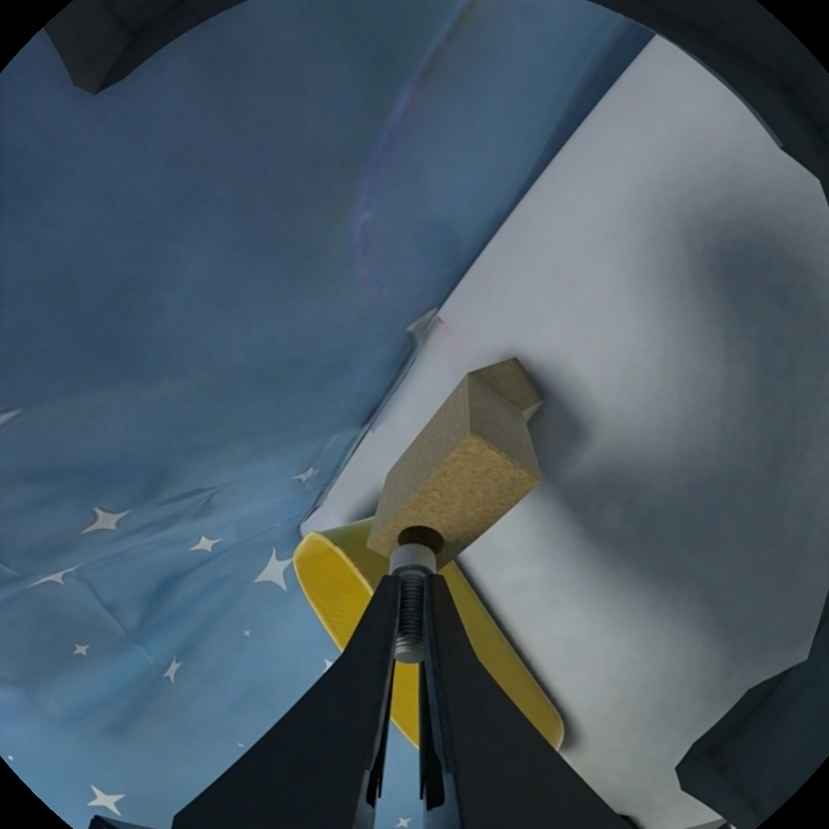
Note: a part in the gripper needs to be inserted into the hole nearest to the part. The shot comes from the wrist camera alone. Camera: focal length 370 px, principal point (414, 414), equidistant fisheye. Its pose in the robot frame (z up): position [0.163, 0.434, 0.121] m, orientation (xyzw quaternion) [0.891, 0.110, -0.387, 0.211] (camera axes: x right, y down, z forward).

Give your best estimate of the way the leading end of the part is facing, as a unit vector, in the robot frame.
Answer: [-0.72, 0.00, -0.69]
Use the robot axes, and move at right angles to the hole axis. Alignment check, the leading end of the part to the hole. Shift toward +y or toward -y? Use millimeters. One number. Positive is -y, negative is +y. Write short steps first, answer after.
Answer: Move to the right ≈ 1.6 mm, along [0.75, -0.06, -0.65]
Move further from the camera ≈ -3.0 mm, along [-0.04, -1.00, 0.04]
y: 1.6 × -0.06 + -3.0 × -1.0 = 2.9 mm
Final answer: -2.9
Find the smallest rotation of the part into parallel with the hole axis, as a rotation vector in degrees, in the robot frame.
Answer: [0, -5, 0]
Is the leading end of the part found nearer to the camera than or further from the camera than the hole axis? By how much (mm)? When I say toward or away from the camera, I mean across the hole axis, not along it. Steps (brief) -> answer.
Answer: Leading end at (413, 557), hole at (420, 541)
Gap along the axis ≈ 3.8 mm
Pushed straight in, it lands at (414, 547)
Its miss has a component of 6.7 px further from the camera
Scale that way ≈ 2.23 px/mm
Offset = 6.7 / 2.23 = 3.0 mm
Final answer: 3.0 mm further
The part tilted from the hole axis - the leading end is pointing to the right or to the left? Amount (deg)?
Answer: 5° left
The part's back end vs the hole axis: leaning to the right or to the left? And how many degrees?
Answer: 5° right
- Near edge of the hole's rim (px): (423, 525)
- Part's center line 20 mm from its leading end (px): (411, 614)
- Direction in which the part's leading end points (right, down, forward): [0.02, -0.46, 0.89]
